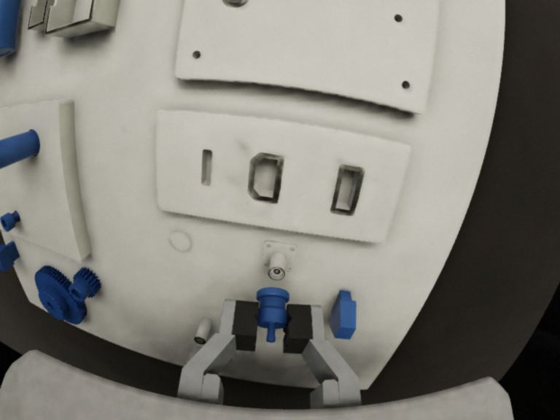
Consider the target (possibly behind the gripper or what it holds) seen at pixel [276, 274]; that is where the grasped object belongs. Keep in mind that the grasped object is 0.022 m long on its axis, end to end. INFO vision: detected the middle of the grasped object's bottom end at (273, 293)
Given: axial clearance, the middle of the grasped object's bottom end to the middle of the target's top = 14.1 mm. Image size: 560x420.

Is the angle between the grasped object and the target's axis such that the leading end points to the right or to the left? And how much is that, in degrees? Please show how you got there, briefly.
Leading end at (273, 293)
20 mm back along its center line: (271, 336)
If it were straight, that would be at (268, 326)
The difference has a component of 4.2 px to the right
At about 2.49 px/mm, that's 4.2 / 2.49 = 1.7 mm
Its tail end leans asin(1.7 / 20) = 5° that way, so its leading end points to the left
Final answer: left, 5°
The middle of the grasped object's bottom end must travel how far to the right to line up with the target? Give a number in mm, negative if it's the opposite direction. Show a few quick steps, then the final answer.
Leading end at (273, 293), target at (276, 274)
Gap along the axis ≈ 14.1 mm
Pushed straight on, it lands at (275, 274)
Its miss has a component of 0.9 px to the left
Scale that way ≈ 2.04 px/mm
Offset = 0.9 / 2.04 = 0.4 mm
Final answer: 0.4
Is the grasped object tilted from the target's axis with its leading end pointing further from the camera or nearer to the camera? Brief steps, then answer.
If it were straight, the grasped object would be seen about 42° from end-on
It's seen about 69° from end-on
Its tail end leans 69 - 42 = 27° further from the camera, so its leading end points nearer to the camera
Final answer: nearer
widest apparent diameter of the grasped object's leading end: 33 px
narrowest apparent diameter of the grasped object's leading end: 11 px
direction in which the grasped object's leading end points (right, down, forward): [0.03, -0.78, 0.62]
